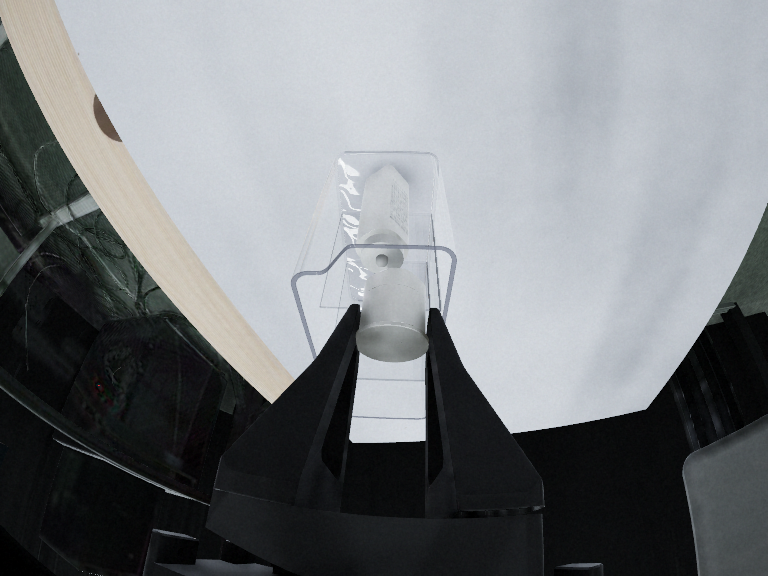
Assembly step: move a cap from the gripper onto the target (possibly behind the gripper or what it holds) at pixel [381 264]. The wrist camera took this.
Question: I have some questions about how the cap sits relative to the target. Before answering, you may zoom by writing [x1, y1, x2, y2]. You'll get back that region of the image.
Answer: [320, 240, 460, 380]
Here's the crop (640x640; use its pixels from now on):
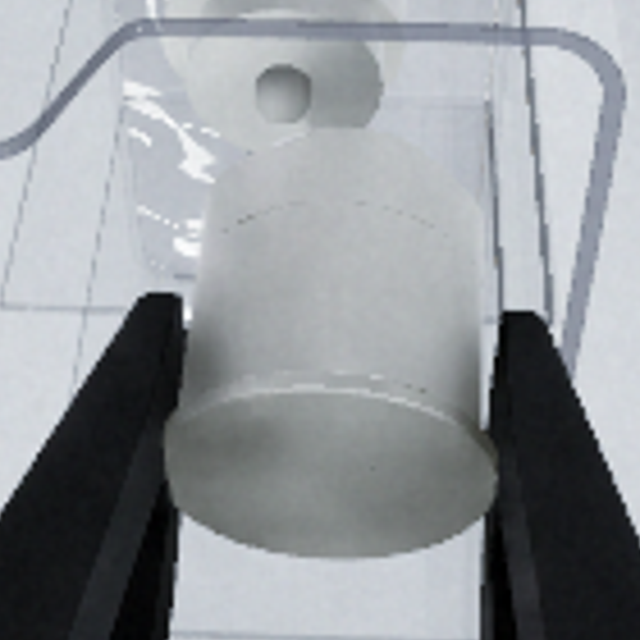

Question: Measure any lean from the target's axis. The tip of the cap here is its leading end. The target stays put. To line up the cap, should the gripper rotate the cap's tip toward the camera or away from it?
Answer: Rotate the tip 4.4° away from the camera.

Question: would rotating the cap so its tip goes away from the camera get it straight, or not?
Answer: yes

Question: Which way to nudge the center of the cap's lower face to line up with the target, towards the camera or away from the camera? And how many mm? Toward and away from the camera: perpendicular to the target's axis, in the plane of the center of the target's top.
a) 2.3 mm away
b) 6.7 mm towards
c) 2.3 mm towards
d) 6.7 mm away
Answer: a

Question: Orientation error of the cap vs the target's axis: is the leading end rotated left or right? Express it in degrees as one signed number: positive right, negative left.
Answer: 1.0

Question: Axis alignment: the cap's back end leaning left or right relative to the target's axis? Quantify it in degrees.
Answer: left, 1.0 deg
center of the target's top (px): (281, 113)
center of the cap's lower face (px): (343, 220)
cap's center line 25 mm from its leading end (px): (326, 470)
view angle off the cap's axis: 51.2 deg
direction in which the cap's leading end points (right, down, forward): [0.07, -0.78, 0.63]

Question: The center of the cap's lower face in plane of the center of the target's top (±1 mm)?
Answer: no
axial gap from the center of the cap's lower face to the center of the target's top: 15.5 mm
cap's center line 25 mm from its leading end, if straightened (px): (333, 457)
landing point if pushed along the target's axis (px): (347, 99)
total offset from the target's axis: 6.6 mm
